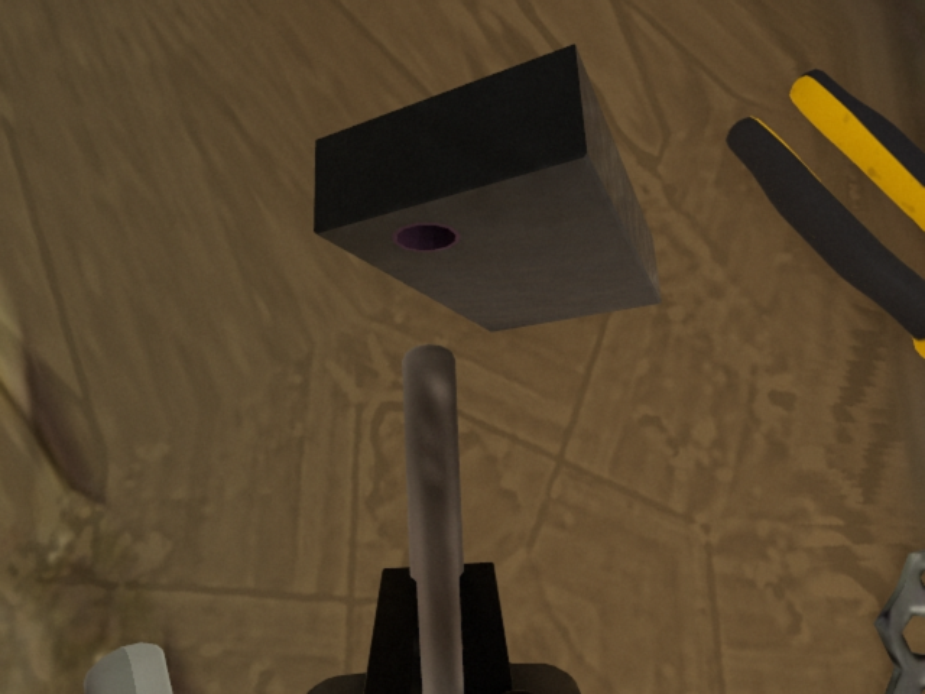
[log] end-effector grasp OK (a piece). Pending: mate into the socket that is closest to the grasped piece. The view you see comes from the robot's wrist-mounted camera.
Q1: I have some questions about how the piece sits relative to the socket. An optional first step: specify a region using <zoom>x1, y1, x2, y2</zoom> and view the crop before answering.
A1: <zoom>230, 140, 640, 550</zoom>
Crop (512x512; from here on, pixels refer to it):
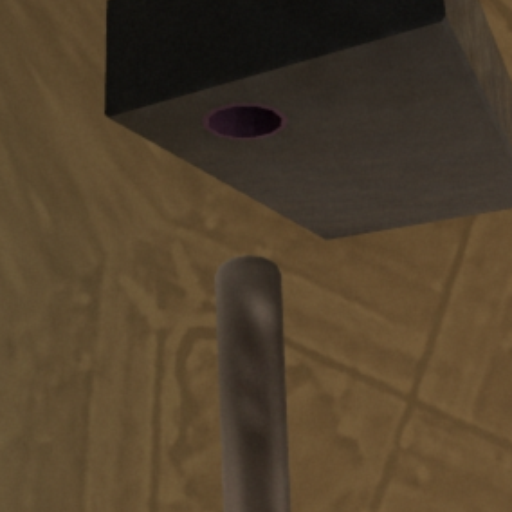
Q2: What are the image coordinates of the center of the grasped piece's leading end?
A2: [246, 255]
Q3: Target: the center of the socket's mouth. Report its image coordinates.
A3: [245, 122]
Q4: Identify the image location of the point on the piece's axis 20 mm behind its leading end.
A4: [252, 366]
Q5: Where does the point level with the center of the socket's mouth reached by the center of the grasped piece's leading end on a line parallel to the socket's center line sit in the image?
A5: [242, 117]
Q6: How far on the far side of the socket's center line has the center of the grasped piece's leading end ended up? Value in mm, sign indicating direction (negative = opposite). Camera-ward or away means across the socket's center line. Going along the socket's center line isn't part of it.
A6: -2
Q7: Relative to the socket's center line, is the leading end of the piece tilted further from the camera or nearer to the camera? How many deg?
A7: 12 degrees nearer
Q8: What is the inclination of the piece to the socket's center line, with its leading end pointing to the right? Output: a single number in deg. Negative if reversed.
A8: -1
